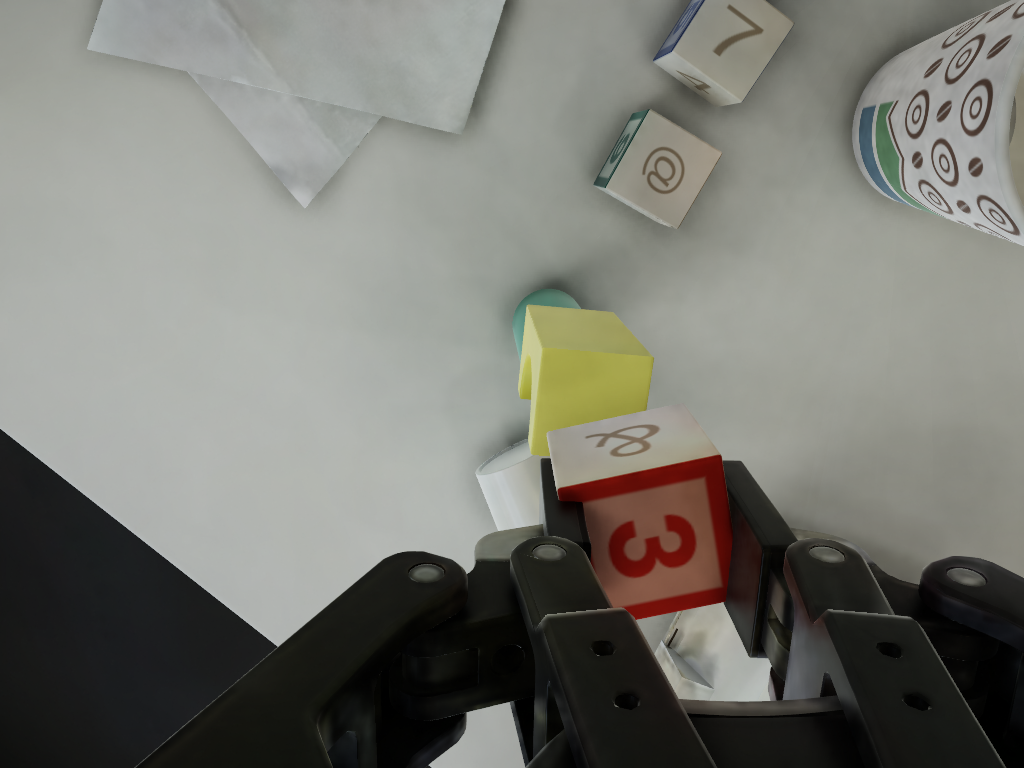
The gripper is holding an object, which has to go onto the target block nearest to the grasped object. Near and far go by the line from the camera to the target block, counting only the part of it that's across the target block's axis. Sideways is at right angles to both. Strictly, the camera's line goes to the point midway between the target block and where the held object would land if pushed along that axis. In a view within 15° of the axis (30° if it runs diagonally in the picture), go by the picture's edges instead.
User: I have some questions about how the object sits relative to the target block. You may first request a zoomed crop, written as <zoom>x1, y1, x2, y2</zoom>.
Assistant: <zoom>420, 280, 790, 650</zoom>
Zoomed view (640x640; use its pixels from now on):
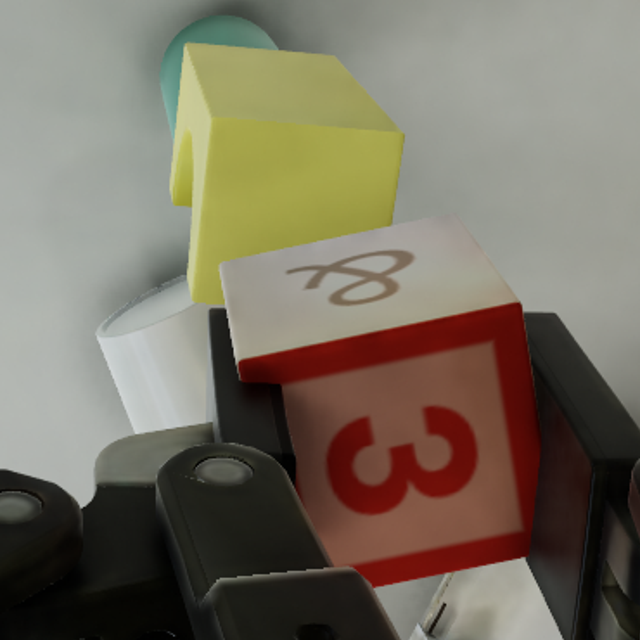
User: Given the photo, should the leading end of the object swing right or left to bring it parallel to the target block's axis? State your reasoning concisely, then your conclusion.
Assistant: Leading end at x=358, y=345
30 mm back along its center line: x=402, y=459
If it were straight, that would be at x=409, y=454
The difference has a component of 8.7 px left
At about 9.47 px/mm, that's 8.7 / 9.47 = 0.9 mm
Its tail end leans asin(0.9 / 30) = 2° that way, so its leading end points right
So: left
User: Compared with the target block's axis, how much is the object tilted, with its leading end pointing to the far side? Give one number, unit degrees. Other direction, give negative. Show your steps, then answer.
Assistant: Leading end at x=358, y=345
30 mm back along its center line: x=402, y=459
If it were straight, that would be at x=409, y=454
The difference has a component of 1.7 px to the far side
At about 8.48 px/mm, that's 1.7 / 8.48 = 0.2 mm
Its tail end leans asin(0.2 / 30) = 0° that way
So: 0
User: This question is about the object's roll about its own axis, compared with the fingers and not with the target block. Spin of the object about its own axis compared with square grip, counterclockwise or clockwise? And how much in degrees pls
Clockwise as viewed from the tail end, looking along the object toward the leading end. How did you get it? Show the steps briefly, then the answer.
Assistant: Across its leading end, its midline runs from x=241, y=369 to x=475, y=320
Square in the fingers, that would run from x=239, y=344 to x=476, y=346
So it's rolled about 13° counterclockwise
So: counterclockwise, 13°
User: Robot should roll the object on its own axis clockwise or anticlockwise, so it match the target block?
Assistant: clockwise
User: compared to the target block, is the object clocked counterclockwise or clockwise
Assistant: counterclockwise
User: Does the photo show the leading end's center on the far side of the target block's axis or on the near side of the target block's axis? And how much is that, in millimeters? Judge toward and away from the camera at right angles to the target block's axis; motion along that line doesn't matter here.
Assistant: far side, 7.2 mm
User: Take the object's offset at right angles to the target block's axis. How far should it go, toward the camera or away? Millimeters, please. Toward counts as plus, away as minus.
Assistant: +7.2 mm
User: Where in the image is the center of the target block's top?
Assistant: x=297, y=218
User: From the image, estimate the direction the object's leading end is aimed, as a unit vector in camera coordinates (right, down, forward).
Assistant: [-0.02, -0.29, 0.96]
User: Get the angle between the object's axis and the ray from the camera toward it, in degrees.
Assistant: 25°
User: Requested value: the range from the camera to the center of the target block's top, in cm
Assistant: 21.0 cm
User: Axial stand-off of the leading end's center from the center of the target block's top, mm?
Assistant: 33.0 mm
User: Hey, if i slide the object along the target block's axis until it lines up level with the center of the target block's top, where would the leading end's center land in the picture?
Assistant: x=317, y=260
